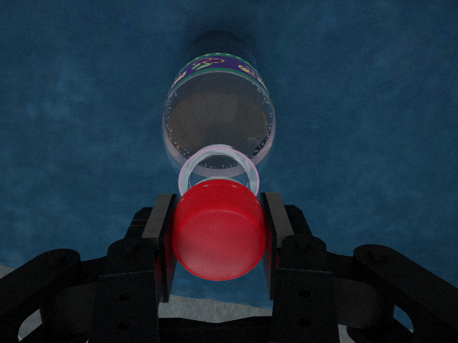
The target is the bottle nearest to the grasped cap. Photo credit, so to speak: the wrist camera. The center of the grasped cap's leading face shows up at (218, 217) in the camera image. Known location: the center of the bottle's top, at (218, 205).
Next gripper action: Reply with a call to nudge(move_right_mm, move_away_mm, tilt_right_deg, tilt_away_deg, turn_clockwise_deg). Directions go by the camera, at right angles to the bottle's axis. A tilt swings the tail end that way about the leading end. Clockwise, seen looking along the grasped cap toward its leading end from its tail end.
nudge(0.0, 1.8, -1, 1, 0)
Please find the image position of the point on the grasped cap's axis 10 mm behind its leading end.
(219, 234)
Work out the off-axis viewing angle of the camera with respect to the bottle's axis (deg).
31
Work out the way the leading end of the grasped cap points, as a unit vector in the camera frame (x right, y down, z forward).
[-0.03, -0.44, 0.90]
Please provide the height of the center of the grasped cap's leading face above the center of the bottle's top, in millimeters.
11.3
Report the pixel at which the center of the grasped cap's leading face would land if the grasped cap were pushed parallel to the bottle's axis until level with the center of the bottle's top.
(218, 201)
